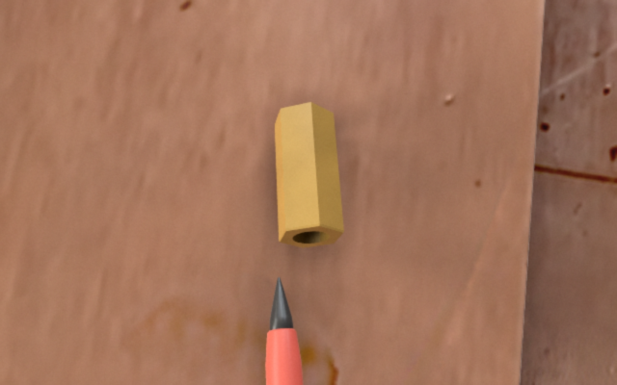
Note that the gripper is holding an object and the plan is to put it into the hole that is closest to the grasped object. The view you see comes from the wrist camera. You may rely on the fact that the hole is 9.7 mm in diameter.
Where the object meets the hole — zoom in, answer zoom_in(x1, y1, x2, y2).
zoom_in(190, 145, 430, 385)
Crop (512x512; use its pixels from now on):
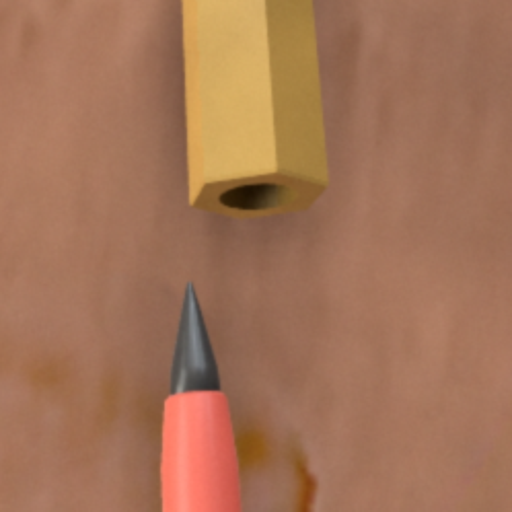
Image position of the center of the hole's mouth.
[258, 197]
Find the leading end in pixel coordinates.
[189, 282]
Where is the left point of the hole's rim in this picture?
[218, 199]
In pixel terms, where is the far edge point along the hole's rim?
[257, 209]
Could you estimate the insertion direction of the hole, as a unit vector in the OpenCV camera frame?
[-0.06, -0.91, 0.40]
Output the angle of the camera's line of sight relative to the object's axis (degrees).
76
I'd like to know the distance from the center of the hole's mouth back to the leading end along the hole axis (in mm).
9.4
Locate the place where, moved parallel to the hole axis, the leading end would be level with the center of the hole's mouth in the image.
[186, 209]
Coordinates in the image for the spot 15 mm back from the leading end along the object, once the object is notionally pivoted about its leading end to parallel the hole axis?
[193, 408]
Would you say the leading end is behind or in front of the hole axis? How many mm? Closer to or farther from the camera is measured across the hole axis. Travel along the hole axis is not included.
3.5 mm behind
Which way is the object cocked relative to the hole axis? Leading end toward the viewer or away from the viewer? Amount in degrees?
0°
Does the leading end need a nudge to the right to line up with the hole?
Yes
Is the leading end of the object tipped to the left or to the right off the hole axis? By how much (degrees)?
1° left
